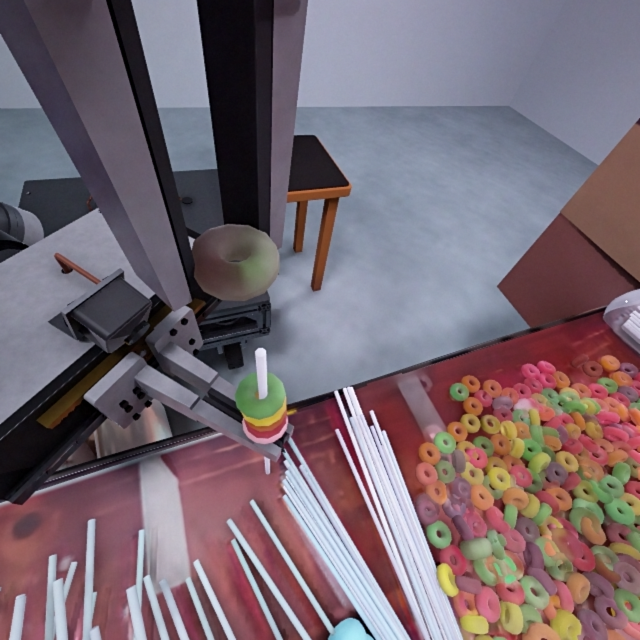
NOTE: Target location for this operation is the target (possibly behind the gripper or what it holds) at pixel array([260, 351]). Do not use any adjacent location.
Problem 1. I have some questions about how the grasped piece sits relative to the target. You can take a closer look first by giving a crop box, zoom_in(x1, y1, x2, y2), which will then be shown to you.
zoom_in(150, 190, 340, 380)
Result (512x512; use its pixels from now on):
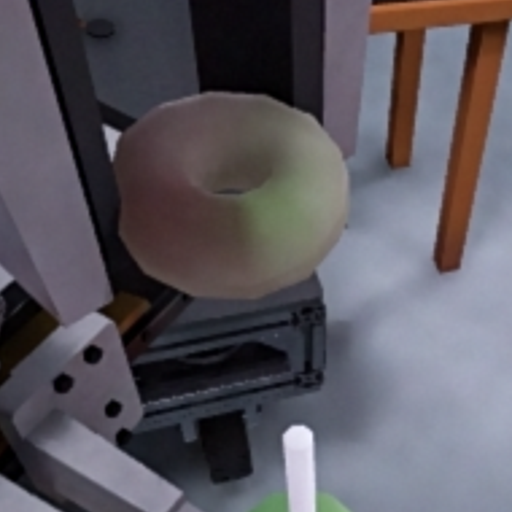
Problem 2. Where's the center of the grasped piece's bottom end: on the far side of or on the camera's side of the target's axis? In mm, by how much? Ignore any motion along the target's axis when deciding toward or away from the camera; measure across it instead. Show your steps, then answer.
Lower end at (234, 227), target at (298, 436)
Gap along the axis ≈ 29.1 mm
Pushed straight on, it lands at (255, 416)
Its miss has a component of 24.0 px away from the camera
Scale that way ≈ 8.01 px/mm
Offset = 24.0 / 8.01 = 3.0 mm
Final answer: 3.0 mm to the far side
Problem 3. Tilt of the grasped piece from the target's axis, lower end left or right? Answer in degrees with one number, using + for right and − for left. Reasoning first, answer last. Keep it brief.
Lower end at (234, 227)
10 mm back along its center line: (225, 128)
If it were straight, that would be at (224, 128)
The difference has a component of 1.4 px right
At about 14.49 px/mm, that's 1.4 / 14.49 = 0.1 mm
Its tail end leans asin(0.1 / 10) = 1° that way, so its lower end points left
Final answer: -1
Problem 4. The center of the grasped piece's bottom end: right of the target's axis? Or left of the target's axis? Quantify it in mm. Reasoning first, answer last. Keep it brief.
Lower end at (234, 227), target at (298, 436)
Gap along the axis ≈ 29.1 mm
Pushed straight on, it lands at (255, 416)
Its miss has a component of 41.8 px left
Scale that way ≈ 9.53 px/mm
Offset = 41.8 / 9.53 = 4.4 mm
Final answer: 4.4 mm left
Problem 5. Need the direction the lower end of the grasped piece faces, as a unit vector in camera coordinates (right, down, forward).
[-0.14, 0.59, 0.80]
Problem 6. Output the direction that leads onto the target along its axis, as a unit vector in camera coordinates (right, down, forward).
[-0.13, 0.58, 0.80]
